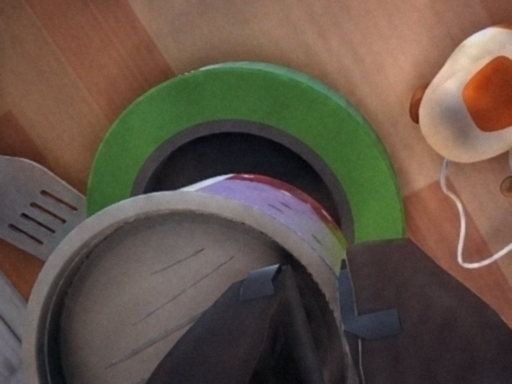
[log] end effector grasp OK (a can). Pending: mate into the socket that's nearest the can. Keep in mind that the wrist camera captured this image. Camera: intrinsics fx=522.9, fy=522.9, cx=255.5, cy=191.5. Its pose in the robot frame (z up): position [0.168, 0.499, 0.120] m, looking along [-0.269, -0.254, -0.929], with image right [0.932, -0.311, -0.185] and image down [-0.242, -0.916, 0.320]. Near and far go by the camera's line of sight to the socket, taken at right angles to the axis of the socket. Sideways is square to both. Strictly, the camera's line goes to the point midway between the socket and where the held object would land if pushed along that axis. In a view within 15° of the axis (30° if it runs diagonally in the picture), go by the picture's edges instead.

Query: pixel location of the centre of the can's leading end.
(243, 284)

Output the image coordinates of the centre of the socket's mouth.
(236, 233)

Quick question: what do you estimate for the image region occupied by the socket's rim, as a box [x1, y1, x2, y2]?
[139, 131, 341, 323]

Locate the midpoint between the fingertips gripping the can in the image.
(335, 319)

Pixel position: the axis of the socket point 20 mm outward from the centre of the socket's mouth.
(221, 261)

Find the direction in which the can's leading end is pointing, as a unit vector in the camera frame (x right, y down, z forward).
[0.17, -0.11, 0.98]

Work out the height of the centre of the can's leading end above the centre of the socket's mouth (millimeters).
21 mm

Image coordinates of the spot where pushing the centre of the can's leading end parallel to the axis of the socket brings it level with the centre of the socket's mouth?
(257, 251)

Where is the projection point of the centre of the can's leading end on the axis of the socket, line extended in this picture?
(220, 263)

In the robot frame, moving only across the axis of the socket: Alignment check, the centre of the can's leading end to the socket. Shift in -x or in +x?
-x

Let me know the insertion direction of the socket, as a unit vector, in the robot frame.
[0.00, 0.00, -1.00]

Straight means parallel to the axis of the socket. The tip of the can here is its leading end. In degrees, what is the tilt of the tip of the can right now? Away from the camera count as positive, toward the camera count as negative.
+11.7°

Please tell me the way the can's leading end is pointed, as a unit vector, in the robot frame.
[-0.08, -0.20, -0.98]

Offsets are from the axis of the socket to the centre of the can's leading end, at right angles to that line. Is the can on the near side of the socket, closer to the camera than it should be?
No

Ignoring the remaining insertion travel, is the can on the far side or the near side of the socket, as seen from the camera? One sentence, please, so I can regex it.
It is on the far side.

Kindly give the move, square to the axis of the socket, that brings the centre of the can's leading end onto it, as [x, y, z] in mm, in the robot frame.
[-4.5, 7.6, 0.0]
